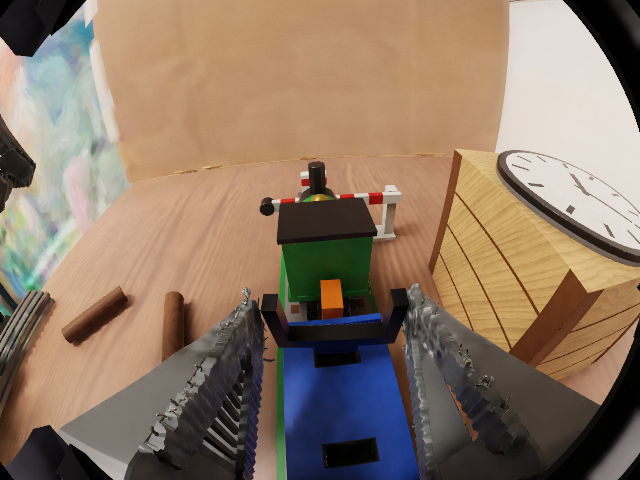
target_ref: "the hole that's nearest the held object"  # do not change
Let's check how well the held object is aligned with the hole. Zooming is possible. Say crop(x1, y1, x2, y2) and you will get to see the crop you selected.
crop(250, 260, 400, 410)
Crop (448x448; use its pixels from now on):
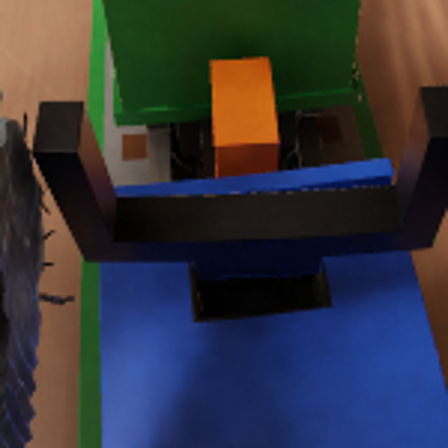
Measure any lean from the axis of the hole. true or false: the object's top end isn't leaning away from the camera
true
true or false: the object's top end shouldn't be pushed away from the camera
false
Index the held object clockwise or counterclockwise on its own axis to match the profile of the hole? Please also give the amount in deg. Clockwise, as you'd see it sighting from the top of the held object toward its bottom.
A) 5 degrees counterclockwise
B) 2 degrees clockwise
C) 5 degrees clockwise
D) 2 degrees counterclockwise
A
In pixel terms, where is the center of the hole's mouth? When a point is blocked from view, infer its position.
(259, 286)
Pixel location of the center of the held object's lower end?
(258, 259)
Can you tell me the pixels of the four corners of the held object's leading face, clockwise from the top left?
(199, 241), (315, 237), (318, 277), (199, 281)
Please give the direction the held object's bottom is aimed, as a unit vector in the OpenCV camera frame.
[0.07, 0.72, 0.70]
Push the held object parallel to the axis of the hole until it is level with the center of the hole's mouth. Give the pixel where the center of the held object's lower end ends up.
(258, 286)
